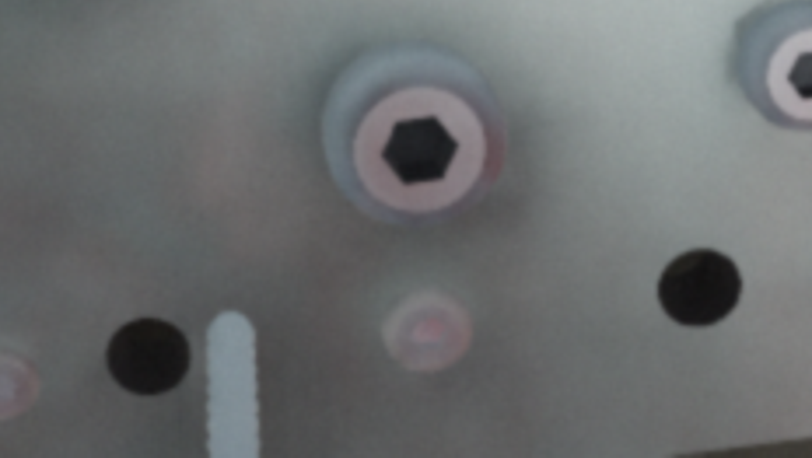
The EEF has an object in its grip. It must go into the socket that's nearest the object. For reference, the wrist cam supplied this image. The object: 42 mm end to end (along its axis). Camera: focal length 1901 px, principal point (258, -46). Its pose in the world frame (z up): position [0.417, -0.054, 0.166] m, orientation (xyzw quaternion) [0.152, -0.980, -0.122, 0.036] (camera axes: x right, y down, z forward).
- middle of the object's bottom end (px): (230, 327)
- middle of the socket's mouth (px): (148, 356)
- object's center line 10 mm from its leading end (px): (233, 423)
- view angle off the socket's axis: 26°
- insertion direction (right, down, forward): [-0.03, -0.25, 0.97]
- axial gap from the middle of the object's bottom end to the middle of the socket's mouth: 7 mm
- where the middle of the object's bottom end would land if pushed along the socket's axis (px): (228, 287)
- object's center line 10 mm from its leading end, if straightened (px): (233, 396)

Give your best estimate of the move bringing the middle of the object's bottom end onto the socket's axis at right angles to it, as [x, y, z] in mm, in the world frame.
[3.9, 6.9, 0.0]

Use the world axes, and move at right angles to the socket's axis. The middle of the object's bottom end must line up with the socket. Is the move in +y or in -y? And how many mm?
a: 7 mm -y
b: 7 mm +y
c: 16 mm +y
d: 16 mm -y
b

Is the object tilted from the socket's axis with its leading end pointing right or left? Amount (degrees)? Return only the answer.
0°

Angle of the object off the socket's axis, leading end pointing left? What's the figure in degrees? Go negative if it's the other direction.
0

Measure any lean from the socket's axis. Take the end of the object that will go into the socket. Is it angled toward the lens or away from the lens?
Toward the lens

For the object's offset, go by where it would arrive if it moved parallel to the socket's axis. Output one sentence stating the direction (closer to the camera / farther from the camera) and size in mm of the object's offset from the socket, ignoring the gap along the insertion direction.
The object is 5 mm closer to the camera.

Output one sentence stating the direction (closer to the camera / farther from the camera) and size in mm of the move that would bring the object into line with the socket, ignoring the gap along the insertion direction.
Move it 5 mm farther from the camera.

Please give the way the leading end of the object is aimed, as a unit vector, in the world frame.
[0.06, -0.19, -0.98]
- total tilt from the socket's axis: 11°
